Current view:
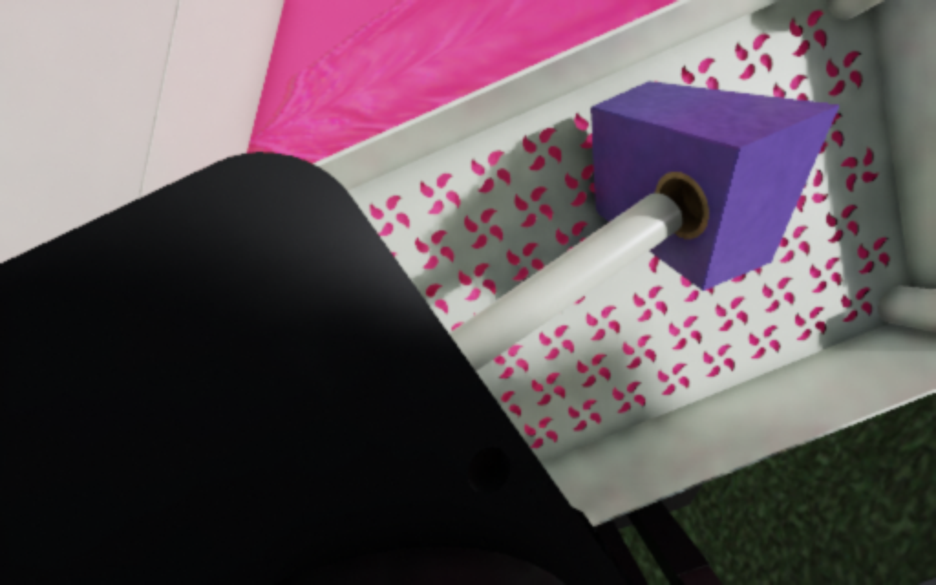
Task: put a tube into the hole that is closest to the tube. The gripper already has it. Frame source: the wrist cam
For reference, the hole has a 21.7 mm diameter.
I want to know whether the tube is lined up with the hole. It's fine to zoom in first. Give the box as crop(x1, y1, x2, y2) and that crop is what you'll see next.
crop(520, 90, 810, 380)
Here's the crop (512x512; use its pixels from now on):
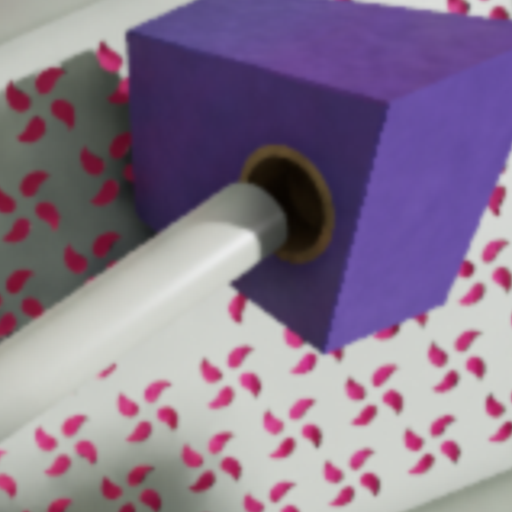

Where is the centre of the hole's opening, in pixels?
(282, 205)

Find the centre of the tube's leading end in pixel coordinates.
(251, 217)

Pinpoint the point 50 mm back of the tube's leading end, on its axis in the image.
(67, 345)

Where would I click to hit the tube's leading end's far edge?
(227, 228)

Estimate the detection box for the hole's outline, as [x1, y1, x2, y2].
[245, 155, 324, 252]

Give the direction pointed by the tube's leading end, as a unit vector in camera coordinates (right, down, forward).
[0.82, -0.57, 0.04]

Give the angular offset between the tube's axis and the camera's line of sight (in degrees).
54°

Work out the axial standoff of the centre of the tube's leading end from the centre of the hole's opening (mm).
5.0 mm

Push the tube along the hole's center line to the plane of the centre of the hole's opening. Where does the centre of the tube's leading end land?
(272, 208)

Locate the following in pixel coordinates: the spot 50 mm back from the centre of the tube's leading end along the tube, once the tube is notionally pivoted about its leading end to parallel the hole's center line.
(41, 307)

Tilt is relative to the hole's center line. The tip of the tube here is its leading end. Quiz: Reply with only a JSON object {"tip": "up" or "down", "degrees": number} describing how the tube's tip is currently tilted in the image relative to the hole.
{"tip": "up", "degrees": 11}

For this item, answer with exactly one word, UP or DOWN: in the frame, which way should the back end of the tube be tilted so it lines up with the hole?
UP

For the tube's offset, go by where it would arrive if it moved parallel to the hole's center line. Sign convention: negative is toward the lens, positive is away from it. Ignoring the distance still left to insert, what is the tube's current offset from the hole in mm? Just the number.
3.1

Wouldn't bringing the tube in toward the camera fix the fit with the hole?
Yes

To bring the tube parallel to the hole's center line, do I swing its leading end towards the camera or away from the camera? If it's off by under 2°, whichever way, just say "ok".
towards

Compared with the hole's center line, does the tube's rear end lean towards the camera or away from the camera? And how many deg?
towards, 4°

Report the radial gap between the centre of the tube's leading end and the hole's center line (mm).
3.1 mm
